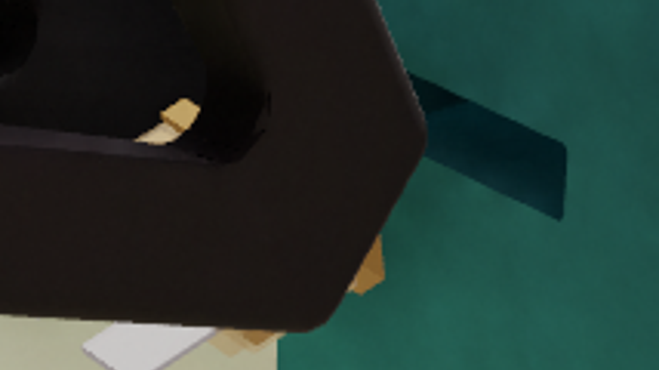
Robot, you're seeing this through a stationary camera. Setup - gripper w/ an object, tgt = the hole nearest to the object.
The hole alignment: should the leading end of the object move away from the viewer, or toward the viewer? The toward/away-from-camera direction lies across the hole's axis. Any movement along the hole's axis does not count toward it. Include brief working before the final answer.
Leading end at (282, 186), hole at (463, 136)
Gap along the axis ≈ 15.3 mm
Pushed straight in, it lands at (472, 133)
Its miss has a component of 9.5 px toward the viewer
Scale that way ≈ 9.87 px/mm
Offset = 9.5 / 9.87 = 1.0 mm
So: Away
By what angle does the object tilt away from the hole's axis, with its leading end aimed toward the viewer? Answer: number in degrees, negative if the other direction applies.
7
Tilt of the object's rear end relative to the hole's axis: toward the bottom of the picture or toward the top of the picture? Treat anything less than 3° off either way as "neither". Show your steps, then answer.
Leading end at (282, 186)
10 mm back along its center line: (159, 267)
If it were straight, that would be at (152, 223)
The difference has a component of 44.3 px toward the bottom of the picture
At about 16.48 px/mm, that's 44.3 / 16.48 = 2.7 mm
Its rear end leans asin(2.7 / 10) = 16° that way, so its leading end points toward the top of the picture
So: Down
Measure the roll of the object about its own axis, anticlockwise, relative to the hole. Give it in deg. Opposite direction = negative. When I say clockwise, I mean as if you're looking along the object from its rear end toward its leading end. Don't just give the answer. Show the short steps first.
Across its leading end, its midline runs from (184, 122) to (384, 253)
Matched to the hole, that would run from (188, 141) to (380, 234)
So it's rolled about 9° clockwise
So: -9
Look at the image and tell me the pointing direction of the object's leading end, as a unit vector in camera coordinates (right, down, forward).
[0.79, -0.50, 0.36]
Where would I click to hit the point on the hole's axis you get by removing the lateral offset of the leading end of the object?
(273, 189)
